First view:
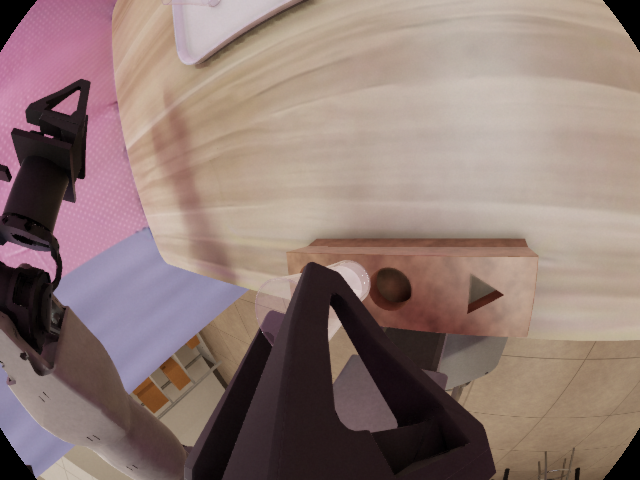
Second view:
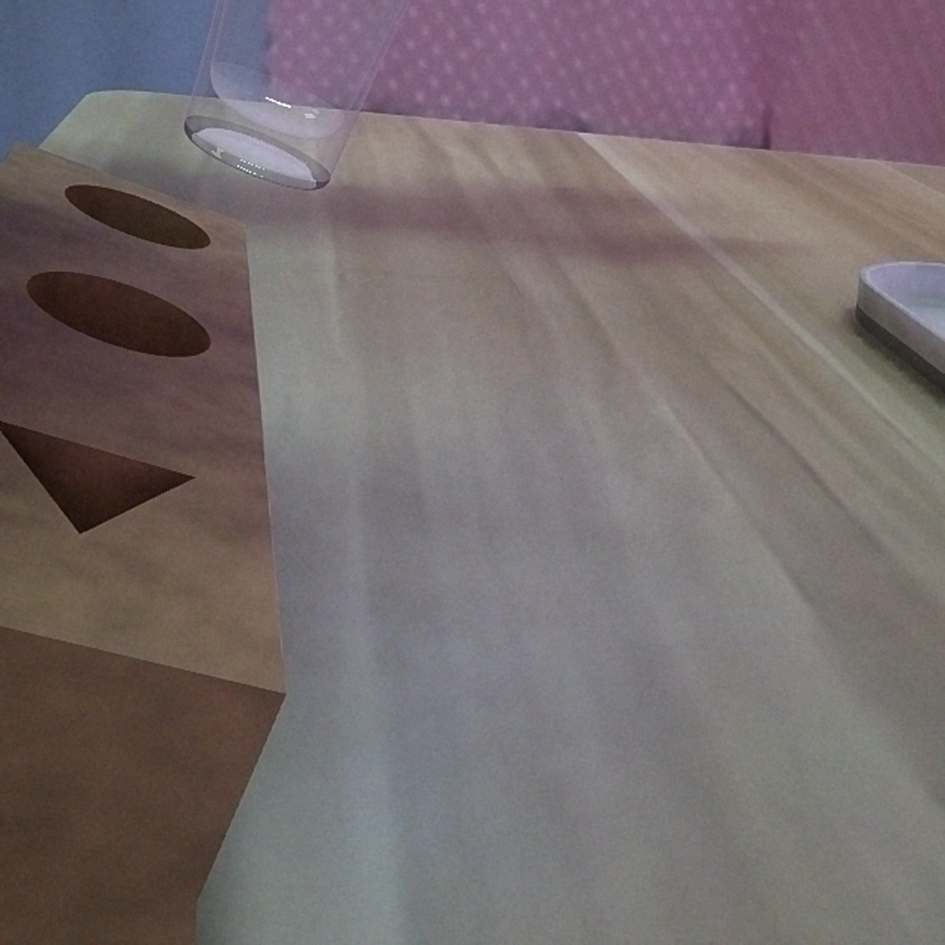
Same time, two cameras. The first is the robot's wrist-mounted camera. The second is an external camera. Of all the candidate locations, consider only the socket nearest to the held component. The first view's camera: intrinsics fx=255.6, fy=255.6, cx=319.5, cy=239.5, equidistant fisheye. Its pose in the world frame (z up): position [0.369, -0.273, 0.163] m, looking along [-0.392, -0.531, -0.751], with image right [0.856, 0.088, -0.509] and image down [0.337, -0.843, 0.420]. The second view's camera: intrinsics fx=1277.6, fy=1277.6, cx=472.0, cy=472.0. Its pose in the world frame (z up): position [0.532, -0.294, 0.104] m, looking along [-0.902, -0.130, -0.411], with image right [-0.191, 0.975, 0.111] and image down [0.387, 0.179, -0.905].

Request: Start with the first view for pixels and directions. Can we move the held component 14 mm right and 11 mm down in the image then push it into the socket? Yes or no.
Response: Yes. It's already straight, so go ahead.
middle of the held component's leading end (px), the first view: (350, 281)
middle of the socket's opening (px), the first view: (389, 289)
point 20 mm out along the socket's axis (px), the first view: (378, 300)
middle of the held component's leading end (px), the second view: (254, 160)
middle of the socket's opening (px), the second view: (121, 313)
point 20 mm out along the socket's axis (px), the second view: (161, 191)
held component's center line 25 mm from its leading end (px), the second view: (309, 6)
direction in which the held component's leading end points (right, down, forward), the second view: [-0.39, 0.84, 0.37]
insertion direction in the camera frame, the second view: [-0.39, 0.85, 0.35]
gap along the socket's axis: 27 mm
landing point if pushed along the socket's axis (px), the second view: (201, 311)
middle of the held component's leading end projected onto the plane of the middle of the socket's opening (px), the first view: (369, 269)
